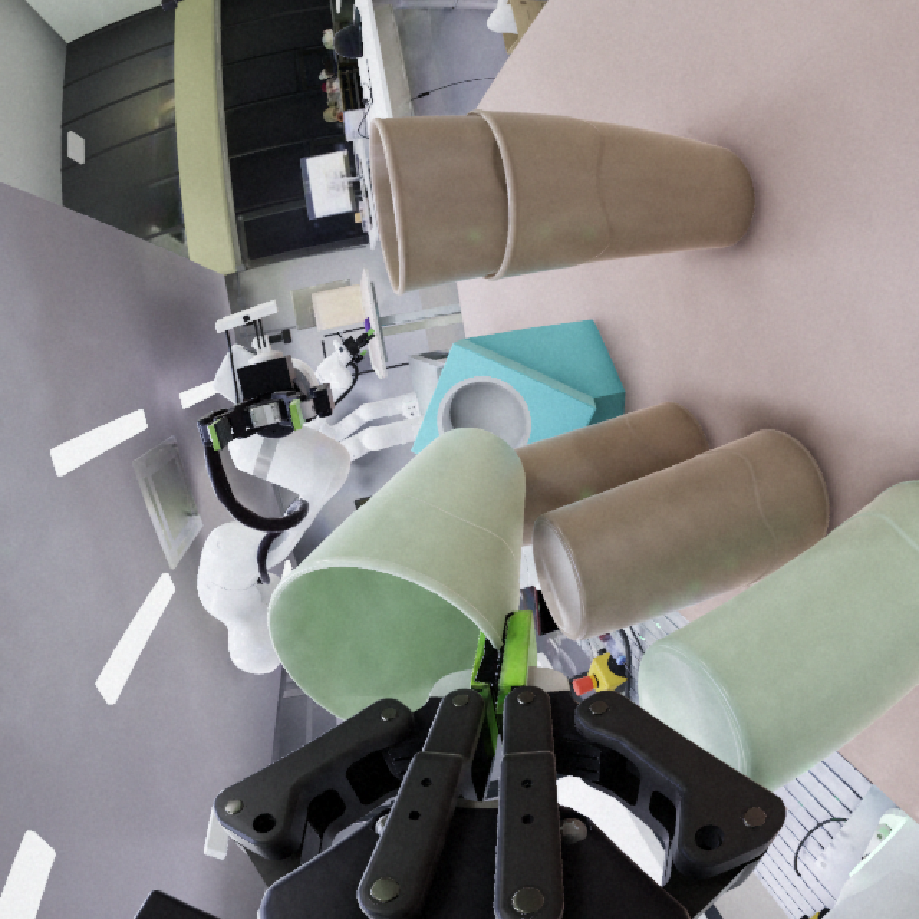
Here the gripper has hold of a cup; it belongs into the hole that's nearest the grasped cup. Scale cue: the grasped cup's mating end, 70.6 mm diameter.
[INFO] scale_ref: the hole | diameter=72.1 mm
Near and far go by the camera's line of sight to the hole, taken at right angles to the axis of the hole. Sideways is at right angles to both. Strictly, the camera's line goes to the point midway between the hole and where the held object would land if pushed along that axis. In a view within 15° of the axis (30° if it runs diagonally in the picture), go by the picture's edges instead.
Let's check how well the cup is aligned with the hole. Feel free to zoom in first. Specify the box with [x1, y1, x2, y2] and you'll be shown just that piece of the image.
[300, 300, 710, 710]
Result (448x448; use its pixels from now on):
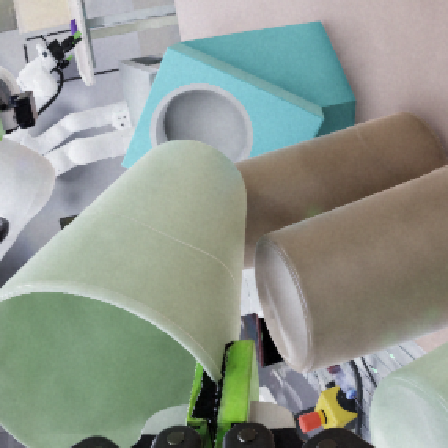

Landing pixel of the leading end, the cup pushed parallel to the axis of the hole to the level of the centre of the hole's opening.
(216, 139)

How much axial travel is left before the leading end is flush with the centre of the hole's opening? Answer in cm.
Can't tell exactly from this far: roughly 9.40 to 13.50 cm. A closer look would settle it.

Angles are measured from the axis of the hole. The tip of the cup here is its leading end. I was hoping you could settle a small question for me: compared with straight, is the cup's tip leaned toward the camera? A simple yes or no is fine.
Yes

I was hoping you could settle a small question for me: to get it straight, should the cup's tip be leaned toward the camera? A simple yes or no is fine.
No

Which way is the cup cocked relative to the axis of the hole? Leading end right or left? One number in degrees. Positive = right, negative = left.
-1

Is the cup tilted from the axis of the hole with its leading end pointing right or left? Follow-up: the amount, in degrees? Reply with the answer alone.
1° left

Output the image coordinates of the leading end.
(187, 194)

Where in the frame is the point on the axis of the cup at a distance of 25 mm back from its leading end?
(178, 214)

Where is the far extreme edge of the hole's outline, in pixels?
(179, 172)

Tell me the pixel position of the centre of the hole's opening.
(200, 135)

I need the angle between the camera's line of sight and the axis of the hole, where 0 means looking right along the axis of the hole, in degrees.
18

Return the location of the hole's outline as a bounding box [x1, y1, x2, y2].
[155, 89, 246, 178]

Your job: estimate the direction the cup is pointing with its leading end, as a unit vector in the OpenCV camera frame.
[0.21, -0.37, 0.90]
